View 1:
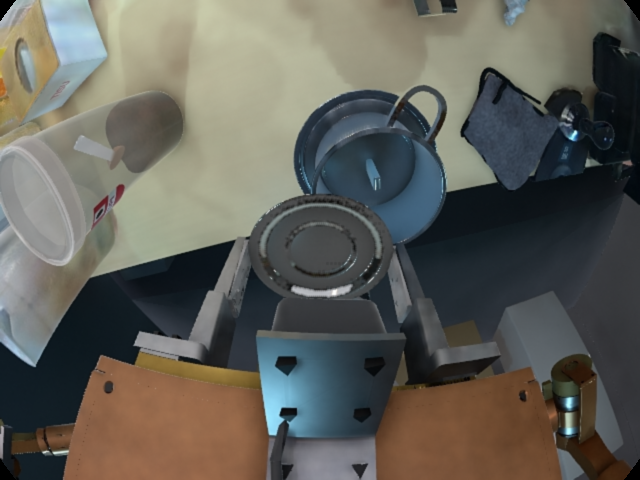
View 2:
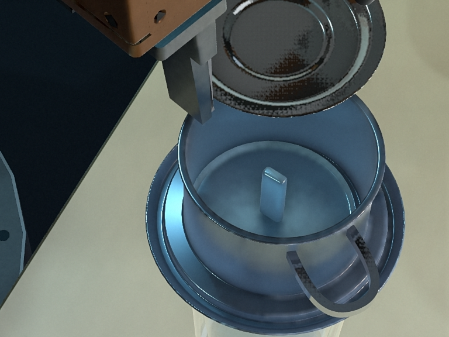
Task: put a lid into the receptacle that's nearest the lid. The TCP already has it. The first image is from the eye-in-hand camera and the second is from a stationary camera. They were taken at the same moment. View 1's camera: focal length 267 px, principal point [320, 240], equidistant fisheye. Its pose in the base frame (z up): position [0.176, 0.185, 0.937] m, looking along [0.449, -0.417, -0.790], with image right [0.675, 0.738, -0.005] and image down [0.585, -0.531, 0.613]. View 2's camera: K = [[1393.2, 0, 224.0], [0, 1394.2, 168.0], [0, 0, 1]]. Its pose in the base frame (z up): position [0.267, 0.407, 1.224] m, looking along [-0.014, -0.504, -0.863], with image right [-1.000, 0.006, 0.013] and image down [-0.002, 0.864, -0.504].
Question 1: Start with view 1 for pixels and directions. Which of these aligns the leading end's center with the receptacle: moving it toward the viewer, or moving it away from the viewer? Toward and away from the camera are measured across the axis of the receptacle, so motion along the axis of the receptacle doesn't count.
Toward
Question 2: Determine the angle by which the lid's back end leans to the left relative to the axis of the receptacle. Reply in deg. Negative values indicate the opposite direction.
0
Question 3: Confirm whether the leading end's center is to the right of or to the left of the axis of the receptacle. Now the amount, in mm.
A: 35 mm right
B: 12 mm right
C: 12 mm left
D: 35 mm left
D
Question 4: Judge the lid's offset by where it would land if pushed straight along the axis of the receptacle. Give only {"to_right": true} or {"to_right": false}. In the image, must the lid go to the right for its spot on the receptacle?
{"to_right": true}
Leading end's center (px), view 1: [320, 249]
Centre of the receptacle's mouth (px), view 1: [381, 196]
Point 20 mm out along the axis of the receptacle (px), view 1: [389, 218]
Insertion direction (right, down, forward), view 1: [0.01, -0.61, 0.79]
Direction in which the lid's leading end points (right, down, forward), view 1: [0.01, -0.61, 0.79]
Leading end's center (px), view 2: [277, 38]
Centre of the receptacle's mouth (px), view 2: [281, 151]
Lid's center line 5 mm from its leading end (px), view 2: [278, 30]
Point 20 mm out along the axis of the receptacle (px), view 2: [284, 119]
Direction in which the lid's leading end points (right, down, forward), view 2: [-0.02, 0.51, 0.86]
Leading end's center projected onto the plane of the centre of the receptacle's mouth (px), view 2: [276, 50]
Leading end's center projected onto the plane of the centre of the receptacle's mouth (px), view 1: [320, 241]
